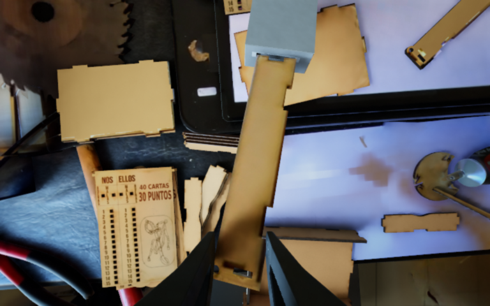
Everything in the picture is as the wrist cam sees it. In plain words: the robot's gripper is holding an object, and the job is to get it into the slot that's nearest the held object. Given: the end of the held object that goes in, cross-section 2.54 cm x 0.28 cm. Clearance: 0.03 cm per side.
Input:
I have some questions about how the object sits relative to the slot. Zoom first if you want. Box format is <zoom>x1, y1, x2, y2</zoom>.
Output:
<zoom>190, 0, 360, 170</zoom>
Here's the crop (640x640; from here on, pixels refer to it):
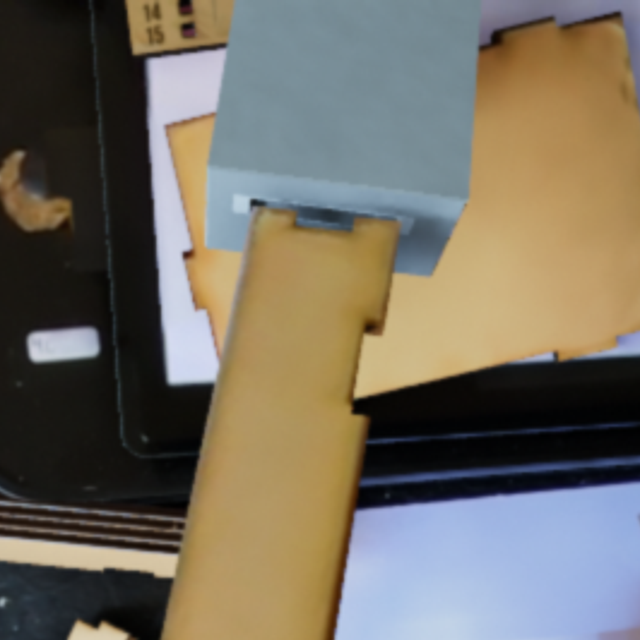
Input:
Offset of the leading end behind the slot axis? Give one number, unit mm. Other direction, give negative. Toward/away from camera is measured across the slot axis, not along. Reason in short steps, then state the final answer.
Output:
Leading end at [325, 219], slot at [322, 214]
Gap along the axis ≈ 3.8 mm
Pushed straight in, it lands at [327, 200]
Its miss has a component of 14.4 px toward the viewer
Scale that way ≈ 4.22 px/mm
Offset = 14.4 / 4.22 = 3.4 mm
Answer: -3.4
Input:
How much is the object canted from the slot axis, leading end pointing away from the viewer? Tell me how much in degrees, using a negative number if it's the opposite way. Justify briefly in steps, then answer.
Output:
If it were straight, the object would be seen about 49° from end-on
It's seen about 51° from end-on
Its rear end leans 51 - 49 = 2° away from the viewer, so its leading end points toward the viewer
Answer: -2
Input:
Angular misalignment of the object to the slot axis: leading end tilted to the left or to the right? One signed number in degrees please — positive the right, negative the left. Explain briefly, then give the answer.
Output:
Leading end at [325, 219]
50 mm back along its center line: [274, 489]
If it were straight, that would be at [293, 488]
The difference has a component of 18.8 px to the left
At about 6.43 px/mm, that's 18.8 / 6.43 = 2.9 mm
Its rear end leans asin(2.9 / 50) = 3° that way, so its leading end points to the right
Answer: 3
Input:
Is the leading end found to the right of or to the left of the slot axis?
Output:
Right
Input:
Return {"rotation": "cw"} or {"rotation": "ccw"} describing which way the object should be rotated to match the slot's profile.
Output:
{"rotation": "cw"}
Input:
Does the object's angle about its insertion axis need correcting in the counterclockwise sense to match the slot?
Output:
No.
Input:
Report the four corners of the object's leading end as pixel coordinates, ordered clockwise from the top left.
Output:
[252, 205], [401, 221], [399, 232], [253, 217]
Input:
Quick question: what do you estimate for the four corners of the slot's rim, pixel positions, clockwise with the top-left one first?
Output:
[250, 198], [397, 217], [392, 231], [248, 212]
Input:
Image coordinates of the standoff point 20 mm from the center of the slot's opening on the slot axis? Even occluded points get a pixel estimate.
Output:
[310, 312]
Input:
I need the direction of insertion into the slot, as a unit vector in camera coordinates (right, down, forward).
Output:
[0.14, -0.96, 0.25]
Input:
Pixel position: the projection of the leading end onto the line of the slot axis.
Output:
[320, 232]
